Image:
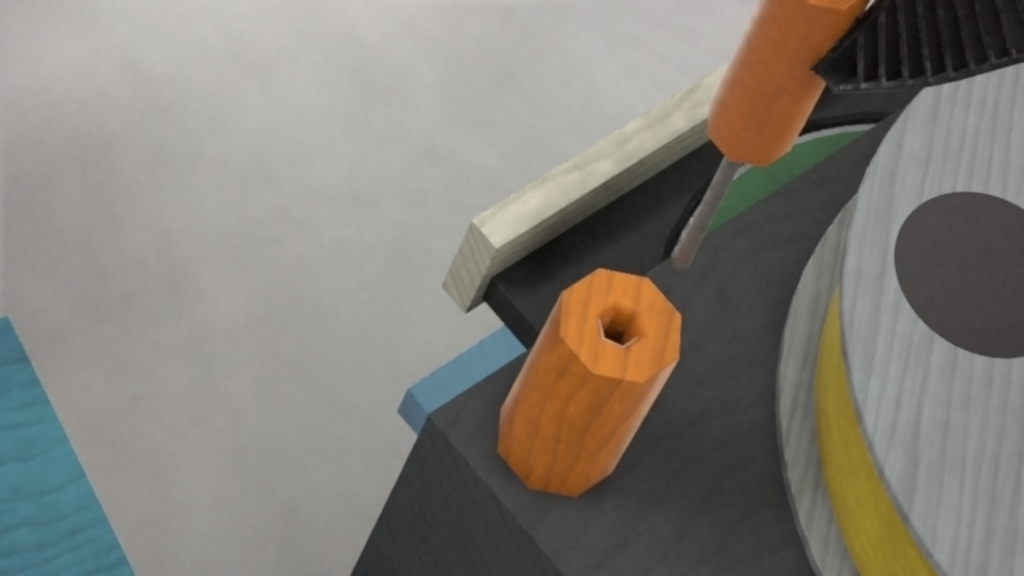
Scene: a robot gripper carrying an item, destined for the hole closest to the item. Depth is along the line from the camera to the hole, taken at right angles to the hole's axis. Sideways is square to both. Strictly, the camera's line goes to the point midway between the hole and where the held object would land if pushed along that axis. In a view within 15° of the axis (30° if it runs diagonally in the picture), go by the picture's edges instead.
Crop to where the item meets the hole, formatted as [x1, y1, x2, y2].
[530, 180, 760, 410]
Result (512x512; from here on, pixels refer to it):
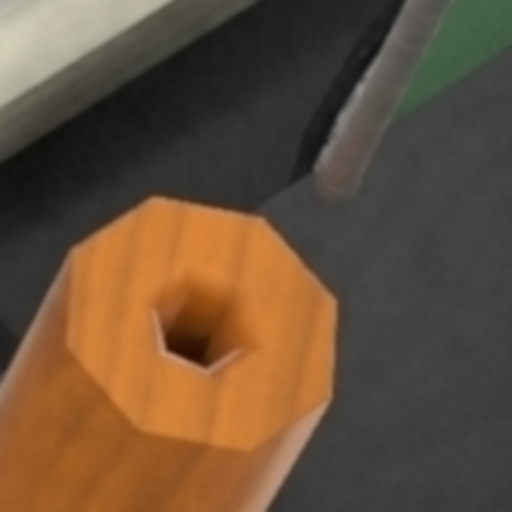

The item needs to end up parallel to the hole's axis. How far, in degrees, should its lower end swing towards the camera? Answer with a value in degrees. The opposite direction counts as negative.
5

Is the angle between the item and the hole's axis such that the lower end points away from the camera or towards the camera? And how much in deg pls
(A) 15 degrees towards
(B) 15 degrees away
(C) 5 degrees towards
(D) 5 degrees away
D

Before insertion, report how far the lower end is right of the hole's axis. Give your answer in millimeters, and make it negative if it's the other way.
3.9

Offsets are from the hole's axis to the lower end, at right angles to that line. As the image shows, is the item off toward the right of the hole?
Yes

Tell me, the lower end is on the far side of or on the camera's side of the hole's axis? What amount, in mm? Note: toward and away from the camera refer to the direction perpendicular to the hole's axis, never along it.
7.2 mm to the far side

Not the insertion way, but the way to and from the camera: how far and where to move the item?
7.2 mm closer to the camera

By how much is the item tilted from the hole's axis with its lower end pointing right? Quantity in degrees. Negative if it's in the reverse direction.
1
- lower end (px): (333, 189)
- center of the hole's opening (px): (201, 322)
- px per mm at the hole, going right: 12.6
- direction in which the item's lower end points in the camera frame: [-0.19, 0.45, 0.87]
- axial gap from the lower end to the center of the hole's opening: 14.6 mm
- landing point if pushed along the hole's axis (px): (280, 281)
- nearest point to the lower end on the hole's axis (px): (253, 230)
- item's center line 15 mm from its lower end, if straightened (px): (389, 90)
